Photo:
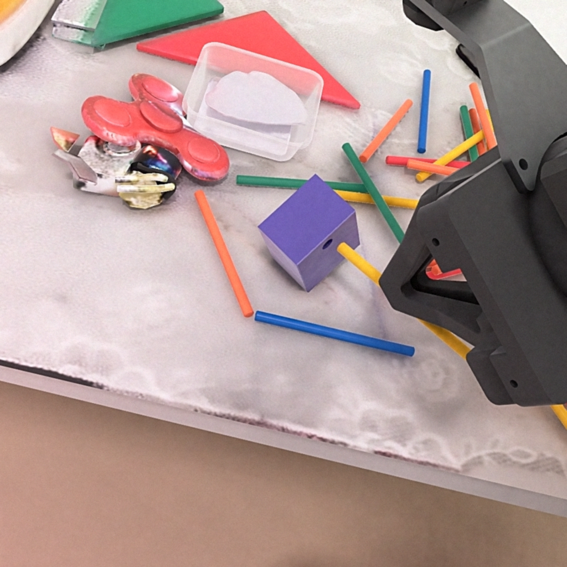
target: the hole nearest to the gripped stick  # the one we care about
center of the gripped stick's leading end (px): (340, 246)
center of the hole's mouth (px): (327, 244)
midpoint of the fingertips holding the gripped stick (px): (392, 289)
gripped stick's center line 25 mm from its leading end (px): (382, 282)
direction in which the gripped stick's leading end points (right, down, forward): [-0.69, -0.63, 0.36]

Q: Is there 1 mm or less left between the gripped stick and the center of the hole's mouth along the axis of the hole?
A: no
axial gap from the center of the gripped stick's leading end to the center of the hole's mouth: 4.5 mm
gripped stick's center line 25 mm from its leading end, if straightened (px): (381, 285)
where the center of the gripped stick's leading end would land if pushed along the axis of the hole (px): (333, 239)
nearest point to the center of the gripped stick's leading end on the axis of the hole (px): (334, 251)

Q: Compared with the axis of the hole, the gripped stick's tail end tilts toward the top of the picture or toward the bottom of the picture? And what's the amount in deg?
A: up, 3°

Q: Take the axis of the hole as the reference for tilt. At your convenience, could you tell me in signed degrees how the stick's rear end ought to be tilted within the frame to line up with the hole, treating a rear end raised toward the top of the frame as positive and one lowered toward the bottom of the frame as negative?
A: -3°

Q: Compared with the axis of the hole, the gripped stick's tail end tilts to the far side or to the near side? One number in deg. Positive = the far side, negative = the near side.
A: -2

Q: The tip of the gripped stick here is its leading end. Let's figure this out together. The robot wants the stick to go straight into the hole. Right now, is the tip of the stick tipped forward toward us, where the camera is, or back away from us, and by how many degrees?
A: Back away from us, 2 degrees.

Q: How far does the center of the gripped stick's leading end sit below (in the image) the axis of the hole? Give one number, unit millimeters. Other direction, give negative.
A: -3.2
